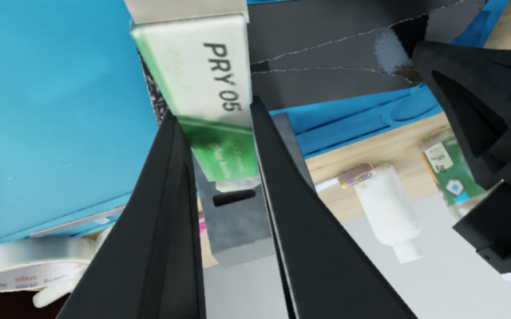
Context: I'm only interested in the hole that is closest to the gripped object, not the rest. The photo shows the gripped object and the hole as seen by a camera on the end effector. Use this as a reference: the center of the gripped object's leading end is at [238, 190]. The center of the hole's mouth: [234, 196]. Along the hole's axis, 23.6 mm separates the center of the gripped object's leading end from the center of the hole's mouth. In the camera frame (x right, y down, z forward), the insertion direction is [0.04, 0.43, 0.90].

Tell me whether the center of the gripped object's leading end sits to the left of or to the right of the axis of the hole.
Right

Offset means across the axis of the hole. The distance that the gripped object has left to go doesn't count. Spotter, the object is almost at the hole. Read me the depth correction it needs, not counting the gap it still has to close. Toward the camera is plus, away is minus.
-6 mm

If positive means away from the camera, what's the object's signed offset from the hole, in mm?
-6 mm

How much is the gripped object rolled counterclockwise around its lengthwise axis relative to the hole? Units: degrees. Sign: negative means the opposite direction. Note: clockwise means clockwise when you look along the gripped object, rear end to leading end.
-7
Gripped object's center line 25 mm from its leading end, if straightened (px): [233, 168]
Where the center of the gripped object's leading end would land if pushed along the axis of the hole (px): [242, 206]
